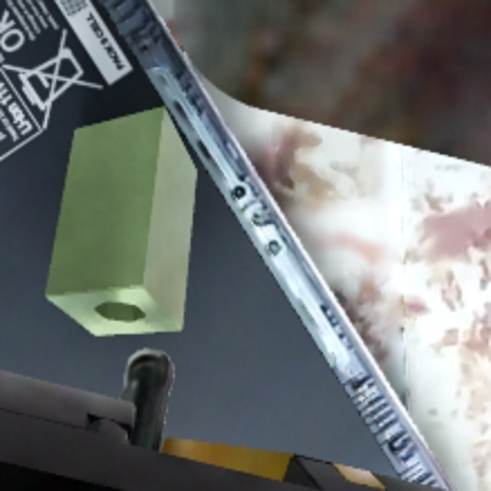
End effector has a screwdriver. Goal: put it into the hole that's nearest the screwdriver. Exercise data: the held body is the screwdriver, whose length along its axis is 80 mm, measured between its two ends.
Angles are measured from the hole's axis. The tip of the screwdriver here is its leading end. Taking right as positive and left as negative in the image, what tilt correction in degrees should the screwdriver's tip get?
-5°

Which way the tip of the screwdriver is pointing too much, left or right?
It points too much to the right.

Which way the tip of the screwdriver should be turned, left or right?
It should be turned to the left.

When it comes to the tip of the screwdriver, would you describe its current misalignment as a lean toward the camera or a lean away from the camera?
Away

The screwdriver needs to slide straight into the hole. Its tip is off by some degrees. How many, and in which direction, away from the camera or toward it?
6 degrees, away from the camera.

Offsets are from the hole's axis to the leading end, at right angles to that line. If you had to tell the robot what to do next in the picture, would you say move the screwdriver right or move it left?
I'd say move it left.

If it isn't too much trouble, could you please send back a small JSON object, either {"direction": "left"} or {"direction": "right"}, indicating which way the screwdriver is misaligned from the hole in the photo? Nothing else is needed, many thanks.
{"direction": "right"}
